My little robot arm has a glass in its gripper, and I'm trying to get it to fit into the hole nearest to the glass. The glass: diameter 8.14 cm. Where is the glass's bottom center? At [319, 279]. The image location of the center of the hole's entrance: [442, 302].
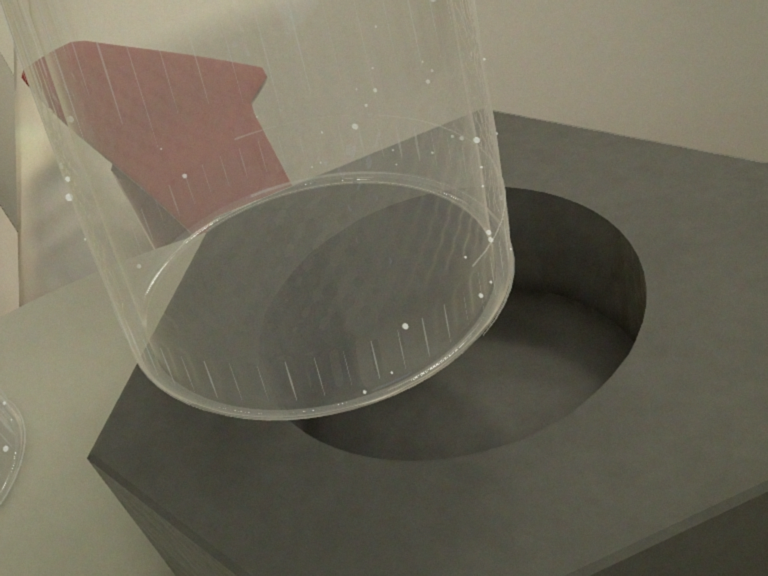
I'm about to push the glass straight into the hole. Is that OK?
No. Swing the glass's top 6 degrees left, pivoting on its bottom. Move the glass 0.0230 m right and 0.0075 m to the near side. Then guide it straight in.

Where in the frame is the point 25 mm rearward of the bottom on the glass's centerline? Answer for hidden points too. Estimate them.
[293, 178]

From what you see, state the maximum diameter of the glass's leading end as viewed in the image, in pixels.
393 px

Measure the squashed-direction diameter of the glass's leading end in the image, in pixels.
235 px

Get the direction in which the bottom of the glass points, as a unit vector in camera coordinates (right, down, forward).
[0.16, 0.77, 0.61]

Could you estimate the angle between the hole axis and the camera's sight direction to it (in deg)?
49 degrees

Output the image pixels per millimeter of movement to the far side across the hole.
3.1

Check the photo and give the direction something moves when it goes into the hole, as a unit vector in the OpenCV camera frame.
[0.25, 0.74, 0.63]

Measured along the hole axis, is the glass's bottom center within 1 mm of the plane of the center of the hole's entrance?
no

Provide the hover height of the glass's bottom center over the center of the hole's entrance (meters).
0.0106 m

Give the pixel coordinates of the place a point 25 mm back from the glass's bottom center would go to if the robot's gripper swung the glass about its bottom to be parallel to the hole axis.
[281, 182]

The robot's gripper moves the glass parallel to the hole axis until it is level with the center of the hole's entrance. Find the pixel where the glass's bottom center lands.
[334, 315]
